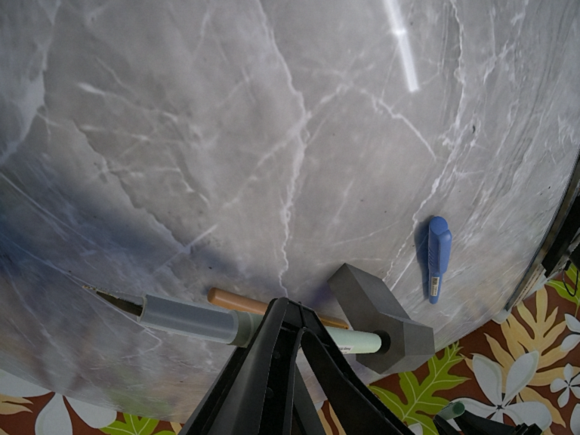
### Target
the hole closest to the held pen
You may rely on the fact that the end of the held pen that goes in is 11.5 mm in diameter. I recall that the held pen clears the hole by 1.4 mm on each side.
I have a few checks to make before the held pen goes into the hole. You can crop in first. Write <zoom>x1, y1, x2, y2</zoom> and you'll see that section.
<zoom>320, 290, 420, 390</zoom>
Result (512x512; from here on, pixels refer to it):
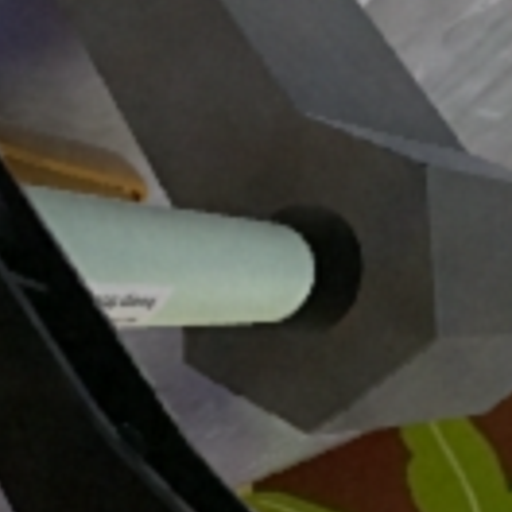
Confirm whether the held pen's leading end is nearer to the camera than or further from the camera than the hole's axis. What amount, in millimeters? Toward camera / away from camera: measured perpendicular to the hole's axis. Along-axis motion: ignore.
nearer, 2.1 mm
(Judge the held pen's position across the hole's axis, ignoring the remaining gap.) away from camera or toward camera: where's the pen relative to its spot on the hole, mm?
toward camera, 2.1 mm
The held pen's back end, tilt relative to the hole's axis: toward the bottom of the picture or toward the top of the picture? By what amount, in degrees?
down, 1 degree
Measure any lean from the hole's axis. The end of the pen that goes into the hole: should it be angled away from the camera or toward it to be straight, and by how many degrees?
Away from the camera, 3°
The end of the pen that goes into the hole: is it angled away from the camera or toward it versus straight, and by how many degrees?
Toward the camera, 3°
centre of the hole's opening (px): [301, 270]
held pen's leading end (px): [279, 272]
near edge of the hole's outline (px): [362, 275]
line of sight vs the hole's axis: 29 degrees
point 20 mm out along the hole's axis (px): [196, 261]
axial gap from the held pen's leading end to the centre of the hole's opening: 8.1 mm
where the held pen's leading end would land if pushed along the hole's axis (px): [318, 275]
